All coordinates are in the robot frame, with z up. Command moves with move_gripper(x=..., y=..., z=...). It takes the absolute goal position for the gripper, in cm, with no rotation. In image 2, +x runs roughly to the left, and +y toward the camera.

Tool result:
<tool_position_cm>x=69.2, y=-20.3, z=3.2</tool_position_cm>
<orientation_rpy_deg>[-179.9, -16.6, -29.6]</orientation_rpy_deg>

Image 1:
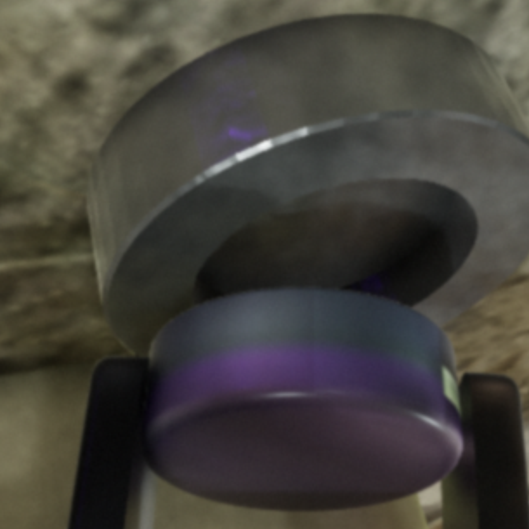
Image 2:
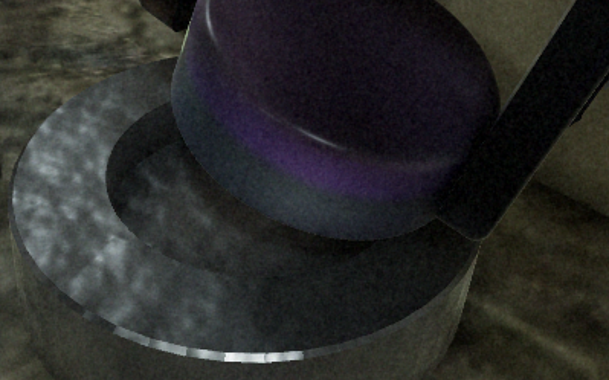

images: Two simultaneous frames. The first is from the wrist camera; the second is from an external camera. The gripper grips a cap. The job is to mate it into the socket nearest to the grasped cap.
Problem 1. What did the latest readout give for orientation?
[-179.9, -16.6, -29.6]
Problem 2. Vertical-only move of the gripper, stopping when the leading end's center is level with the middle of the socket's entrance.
move_gripper(x=69.2, y=-20.3, z=2.0)
